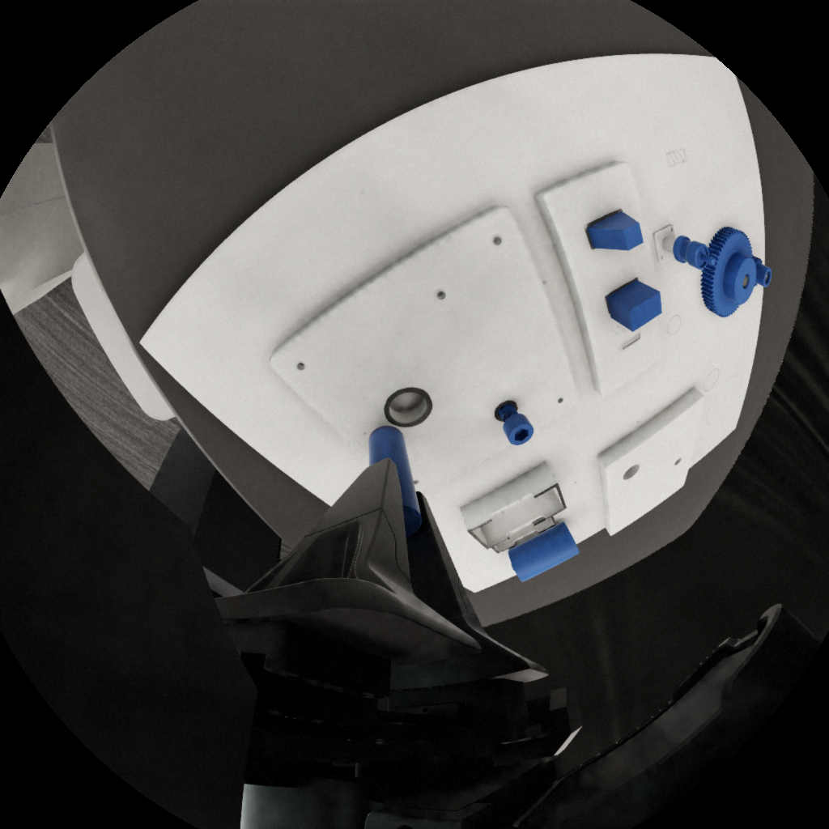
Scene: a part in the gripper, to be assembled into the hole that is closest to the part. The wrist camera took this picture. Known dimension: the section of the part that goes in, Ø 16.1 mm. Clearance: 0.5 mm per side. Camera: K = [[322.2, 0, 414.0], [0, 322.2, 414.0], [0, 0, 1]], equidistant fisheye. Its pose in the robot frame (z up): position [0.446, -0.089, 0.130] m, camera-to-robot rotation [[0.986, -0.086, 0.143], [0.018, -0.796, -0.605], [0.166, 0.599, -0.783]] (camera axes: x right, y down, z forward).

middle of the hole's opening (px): (408, 408)
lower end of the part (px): (386, 440)
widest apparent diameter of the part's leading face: 36 px
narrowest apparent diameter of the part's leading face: 30 px
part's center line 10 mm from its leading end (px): (388, 453)
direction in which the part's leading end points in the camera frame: [-0.14, -0.46, 0.87]
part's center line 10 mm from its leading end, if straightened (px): (388, 456)
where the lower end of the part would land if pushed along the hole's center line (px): (384, 428)
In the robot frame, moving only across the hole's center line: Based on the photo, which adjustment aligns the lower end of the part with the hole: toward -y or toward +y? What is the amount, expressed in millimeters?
10.4 mm +y
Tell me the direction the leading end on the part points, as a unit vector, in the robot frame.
[0.02, -0.16, -0.99]
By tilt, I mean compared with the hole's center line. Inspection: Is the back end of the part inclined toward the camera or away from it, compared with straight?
The back end is inclined 9° toward the camera.
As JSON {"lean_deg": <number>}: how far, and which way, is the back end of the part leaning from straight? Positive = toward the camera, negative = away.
{"lean_deg": 9}
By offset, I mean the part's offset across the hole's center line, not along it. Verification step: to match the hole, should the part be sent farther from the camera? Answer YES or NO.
NO
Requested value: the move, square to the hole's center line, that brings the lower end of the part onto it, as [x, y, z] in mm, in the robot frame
[11.1, 10.4, 0.0]
